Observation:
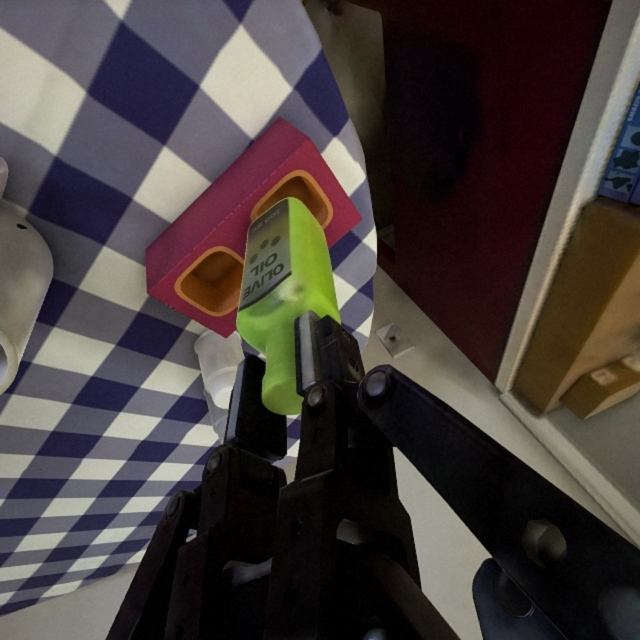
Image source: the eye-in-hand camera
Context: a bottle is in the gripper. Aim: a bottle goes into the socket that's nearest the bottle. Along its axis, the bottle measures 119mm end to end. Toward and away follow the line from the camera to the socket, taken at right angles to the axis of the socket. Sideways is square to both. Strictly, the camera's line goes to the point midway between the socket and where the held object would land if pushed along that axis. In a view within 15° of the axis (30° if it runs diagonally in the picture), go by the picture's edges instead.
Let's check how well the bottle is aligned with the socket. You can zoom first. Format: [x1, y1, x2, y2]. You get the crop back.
[130, 60, 480, 410]
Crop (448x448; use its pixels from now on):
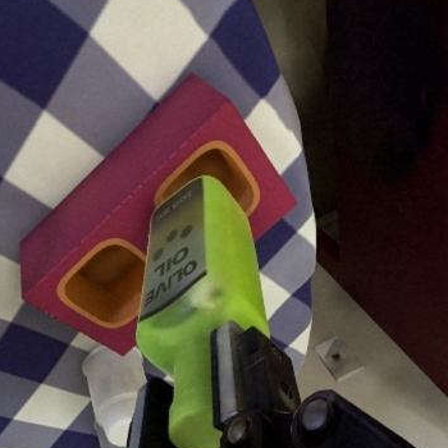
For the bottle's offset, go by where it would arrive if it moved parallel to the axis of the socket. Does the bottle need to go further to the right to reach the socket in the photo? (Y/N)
Y
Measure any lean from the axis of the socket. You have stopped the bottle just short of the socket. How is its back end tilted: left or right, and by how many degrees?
Left, 13°
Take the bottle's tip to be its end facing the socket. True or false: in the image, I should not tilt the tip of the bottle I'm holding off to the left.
False
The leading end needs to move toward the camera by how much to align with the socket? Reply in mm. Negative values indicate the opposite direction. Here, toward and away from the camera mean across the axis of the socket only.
0
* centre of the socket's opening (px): [209, 199]
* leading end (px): [201, 222]
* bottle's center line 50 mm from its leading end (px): [207, 284]
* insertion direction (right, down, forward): [-0.38, -0.63, 0.68]
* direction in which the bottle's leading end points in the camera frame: [-0.12, -0.68, 0.72]
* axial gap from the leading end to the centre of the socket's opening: 11 mm
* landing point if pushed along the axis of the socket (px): [194, 211]
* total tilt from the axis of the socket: 15 degrees
